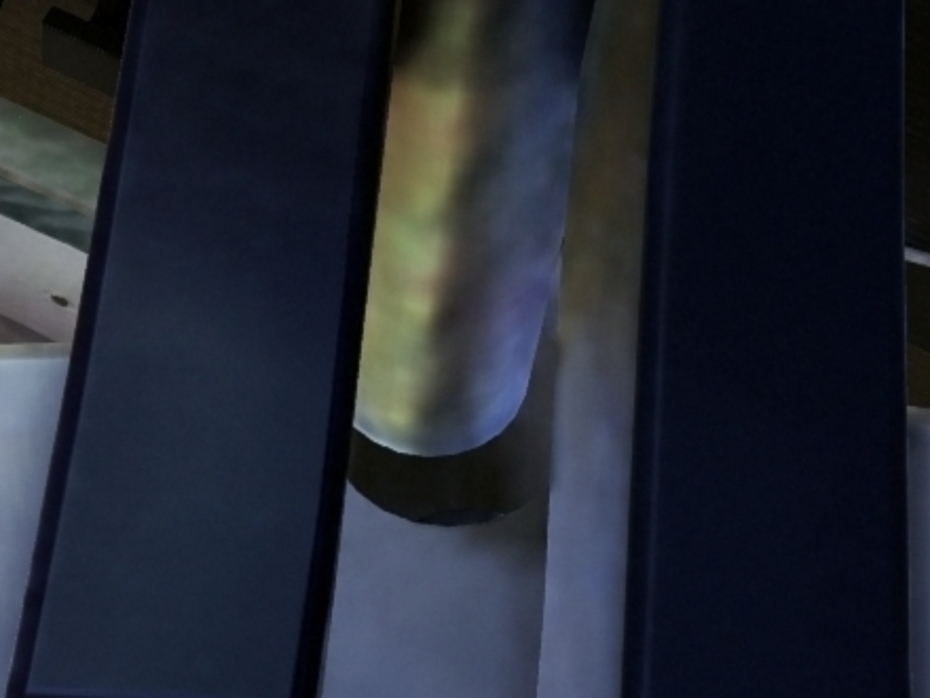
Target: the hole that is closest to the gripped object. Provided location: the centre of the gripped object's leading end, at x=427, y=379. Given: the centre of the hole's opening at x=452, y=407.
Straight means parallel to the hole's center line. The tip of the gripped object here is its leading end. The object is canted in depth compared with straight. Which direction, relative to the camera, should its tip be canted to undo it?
Away from the camera

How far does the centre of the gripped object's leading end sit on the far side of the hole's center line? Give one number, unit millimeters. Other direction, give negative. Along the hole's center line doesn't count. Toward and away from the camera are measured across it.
-4

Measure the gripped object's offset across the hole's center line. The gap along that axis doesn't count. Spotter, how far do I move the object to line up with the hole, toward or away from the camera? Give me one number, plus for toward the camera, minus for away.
-4 mm
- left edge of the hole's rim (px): x=323, y=418
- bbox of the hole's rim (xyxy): [323, 297, 581, 527]
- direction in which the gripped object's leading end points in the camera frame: [-0.16, 0.59, 0.79]
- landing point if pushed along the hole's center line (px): x=434, y=460
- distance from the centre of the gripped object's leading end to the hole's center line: 4 mm
